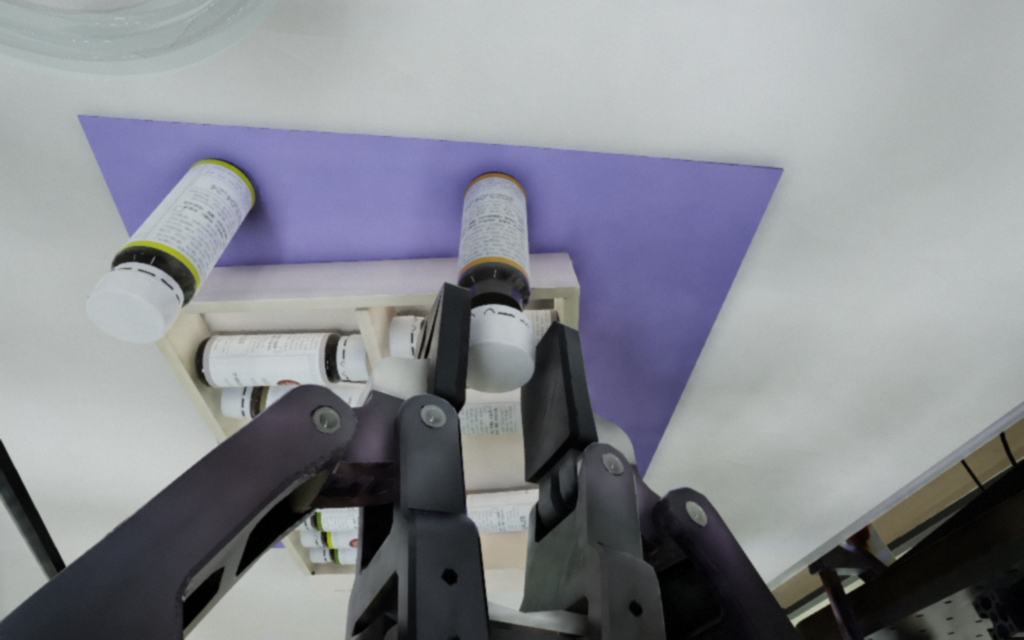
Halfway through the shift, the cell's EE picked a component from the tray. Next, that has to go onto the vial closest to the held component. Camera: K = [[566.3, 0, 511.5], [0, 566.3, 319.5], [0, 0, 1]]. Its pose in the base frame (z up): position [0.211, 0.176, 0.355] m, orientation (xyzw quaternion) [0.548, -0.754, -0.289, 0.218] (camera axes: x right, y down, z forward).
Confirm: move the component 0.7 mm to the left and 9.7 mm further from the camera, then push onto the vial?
Not yet. Swing the component's rear end 3° nearer to the camera, pivoting on its leading end. Then make that move, and push it straight on.
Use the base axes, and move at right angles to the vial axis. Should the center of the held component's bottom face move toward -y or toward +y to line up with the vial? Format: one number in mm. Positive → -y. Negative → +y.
-3.9
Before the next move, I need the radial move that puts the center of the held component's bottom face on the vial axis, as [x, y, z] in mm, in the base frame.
[-8.9, 3.9, 0.0]
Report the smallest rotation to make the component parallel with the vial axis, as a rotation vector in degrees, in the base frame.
[2, 3, 0]
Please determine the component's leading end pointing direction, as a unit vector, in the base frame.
[0.05, -0.03, -1.00]
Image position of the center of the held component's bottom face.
[494, 331]
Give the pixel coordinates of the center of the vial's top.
[492, 315]
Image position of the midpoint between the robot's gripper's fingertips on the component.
[500, 331]
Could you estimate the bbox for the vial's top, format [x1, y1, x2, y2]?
[462, 292, 522, 336]
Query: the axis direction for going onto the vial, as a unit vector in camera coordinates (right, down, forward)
[-0.01, -0.67, 0.74]
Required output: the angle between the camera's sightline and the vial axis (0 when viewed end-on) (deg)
42
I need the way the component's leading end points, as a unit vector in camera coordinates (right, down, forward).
[0.00, -0.72, 0.70]
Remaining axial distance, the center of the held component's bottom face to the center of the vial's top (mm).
17.3 mm
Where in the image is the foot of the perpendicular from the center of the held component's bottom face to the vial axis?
[491, 355]
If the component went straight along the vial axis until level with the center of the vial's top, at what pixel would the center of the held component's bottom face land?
[495, 290]
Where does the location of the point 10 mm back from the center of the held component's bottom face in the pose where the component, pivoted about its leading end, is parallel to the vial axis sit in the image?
[494, 357]
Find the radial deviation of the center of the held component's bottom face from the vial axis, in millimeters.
9.7
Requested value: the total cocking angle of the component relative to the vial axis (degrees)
3
